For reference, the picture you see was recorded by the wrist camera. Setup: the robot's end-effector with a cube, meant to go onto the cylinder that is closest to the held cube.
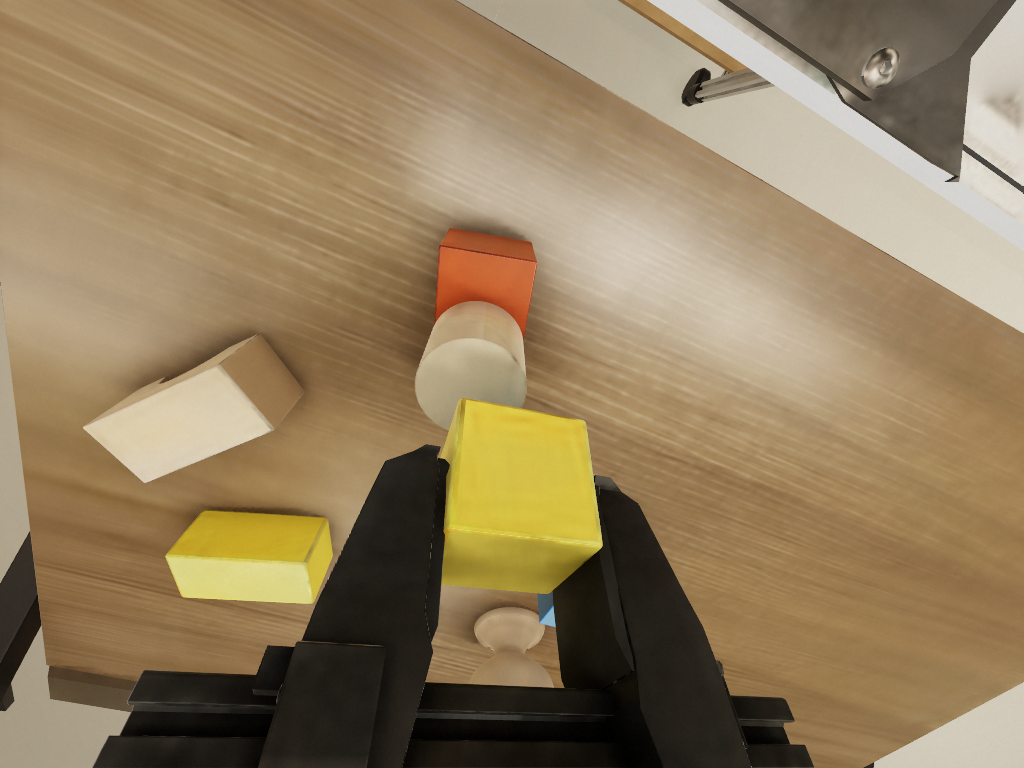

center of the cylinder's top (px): (471, 390)
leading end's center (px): (507, 444)
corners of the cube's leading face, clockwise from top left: (459, 394), (587, 419), (543, 482), (437, 465)
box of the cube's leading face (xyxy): [437, 394, 587, 482]
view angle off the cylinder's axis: 30 deg
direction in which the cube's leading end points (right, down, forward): [0.00, -0.74, 0.68]
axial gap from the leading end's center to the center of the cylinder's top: 14 mm
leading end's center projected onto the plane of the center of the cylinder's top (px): (506, 412)

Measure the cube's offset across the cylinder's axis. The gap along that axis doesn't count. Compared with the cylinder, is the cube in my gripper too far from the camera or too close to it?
It's too far from the camera.

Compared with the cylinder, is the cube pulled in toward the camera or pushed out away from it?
Pushed out

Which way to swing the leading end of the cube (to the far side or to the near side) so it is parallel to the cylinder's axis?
far side

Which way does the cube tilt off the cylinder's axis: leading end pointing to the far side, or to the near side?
near side

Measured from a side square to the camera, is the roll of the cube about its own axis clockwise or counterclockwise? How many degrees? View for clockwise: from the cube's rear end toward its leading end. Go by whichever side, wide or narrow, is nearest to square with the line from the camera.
clockwise, 16 deg

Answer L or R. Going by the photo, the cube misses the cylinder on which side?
R
